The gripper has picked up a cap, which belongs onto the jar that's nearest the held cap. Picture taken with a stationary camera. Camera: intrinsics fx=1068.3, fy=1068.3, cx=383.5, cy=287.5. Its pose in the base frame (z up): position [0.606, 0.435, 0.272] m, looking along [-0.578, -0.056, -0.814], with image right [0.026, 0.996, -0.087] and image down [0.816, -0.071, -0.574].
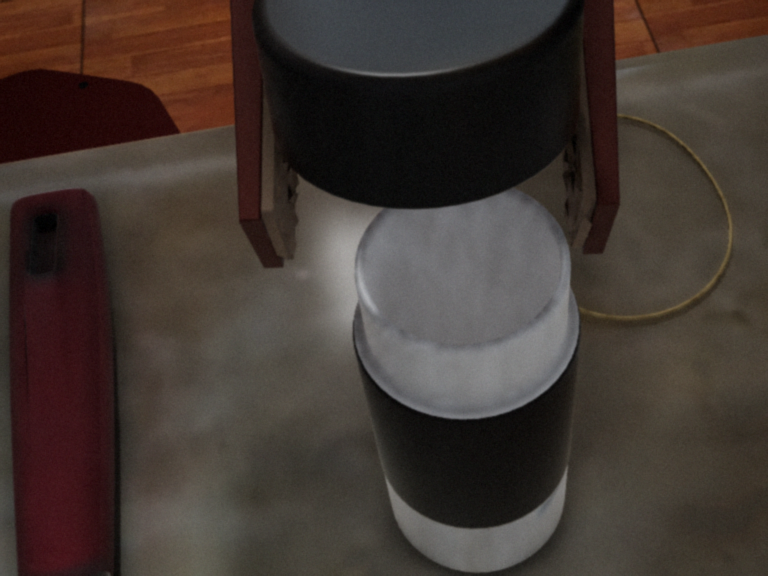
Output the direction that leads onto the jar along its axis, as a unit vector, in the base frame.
[0.00, 0.00, -1.00]
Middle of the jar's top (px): [461, 258]
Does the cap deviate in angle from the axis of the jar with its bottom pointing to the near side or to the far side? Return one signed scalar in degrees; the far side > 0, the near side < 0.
-10
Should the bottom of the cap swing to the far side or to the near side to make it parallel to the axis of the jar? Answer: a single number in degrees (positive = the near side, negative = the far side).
-10
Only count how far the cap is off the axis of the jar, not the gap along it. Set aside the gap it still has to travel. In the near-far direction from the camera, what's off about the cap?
It's too far from the camera.
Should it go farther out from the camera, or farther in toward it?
Farther in toward the camera, 2 mm.
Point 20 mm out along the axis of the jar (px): [458, 191]
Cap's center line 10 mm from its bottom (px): [420, 59]
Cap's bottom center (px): [424, 111]
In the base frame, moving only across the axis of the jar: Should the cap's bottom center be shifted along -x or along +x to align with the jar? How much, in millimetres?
2 mm +x
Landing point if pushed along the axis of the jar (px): [435, 252]
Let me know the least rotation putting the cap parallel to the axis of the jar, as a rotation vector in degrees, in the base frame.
[0, 10, 0]
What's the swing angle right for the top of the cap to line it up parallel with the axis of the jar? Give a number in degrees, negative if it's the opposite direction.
0
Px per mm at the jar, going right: 5.2
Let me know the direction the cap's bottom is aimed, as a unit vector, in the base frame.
[0.18, 0.00, -0.98]
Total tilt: 10 degrees
